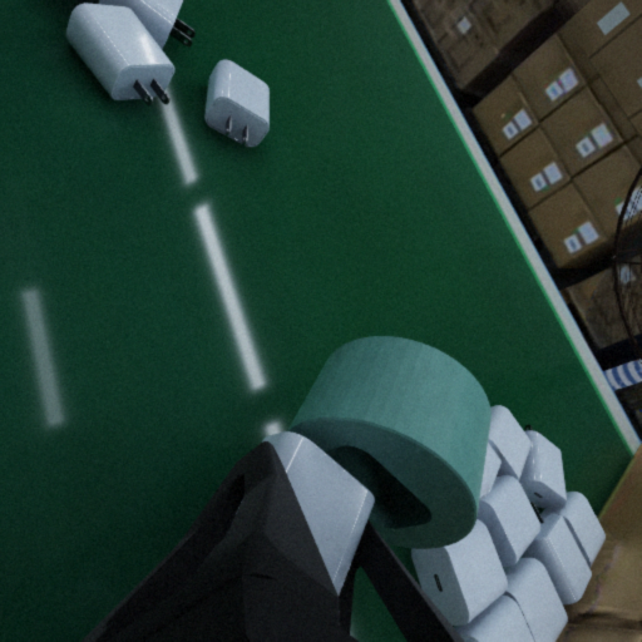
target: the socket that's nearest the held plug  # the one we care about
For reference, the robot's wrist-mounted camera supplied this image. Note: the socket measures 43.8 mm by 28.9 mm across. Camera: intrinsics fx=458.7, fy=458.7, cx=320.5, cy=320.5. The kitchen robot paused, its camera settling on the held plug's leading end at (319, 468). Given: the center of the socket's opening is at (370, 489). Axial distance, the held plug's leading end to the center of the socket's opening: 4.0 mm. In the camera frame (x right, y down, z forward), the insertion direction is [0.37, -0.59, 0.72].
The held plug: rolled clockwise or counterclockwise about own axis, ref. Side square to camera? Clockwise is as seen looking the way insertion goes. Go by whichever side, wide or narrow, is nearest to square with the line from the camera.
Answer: clockwise
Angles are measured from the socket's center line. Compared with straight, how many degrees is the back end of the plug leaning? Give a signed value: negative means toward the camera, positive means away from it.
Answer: +8.1°
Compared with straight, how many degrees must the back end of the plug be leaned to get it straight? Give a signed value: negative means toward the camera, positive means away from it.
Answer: -8.1°
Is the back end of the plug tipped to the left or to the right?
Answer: left
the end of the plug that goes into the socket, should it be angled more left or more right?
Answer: left
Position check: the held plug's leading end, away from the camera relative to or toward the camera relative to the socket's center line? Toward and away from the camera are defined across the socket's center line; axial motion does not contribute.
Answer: toward
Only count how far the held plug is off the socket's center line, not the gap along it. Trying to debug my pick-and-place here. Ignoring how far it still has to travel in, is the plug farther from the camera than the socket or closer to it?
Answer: Closer
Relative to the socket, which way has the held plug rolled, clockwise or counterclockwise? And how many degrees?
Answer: 2.5° clockwise
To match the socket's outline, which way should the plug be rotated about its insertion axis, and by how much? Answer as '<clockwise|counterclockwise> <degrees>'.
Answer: counterclockwise 2.5
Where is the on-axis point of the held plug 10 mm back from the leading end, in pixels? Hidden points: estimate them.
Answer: (306, 494)
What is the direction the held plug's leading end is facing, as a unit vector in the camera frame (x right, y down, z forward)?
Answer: [0.42, -0.67, 0.61]
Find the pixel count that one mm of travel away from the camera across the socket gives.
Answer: 1.5
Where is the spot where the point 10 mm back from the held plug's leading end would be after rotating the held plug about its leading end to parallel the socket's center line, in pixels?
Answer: (307, 493)
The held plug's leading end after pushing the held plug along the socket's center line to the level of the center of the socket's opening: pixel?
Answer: (323, 459)
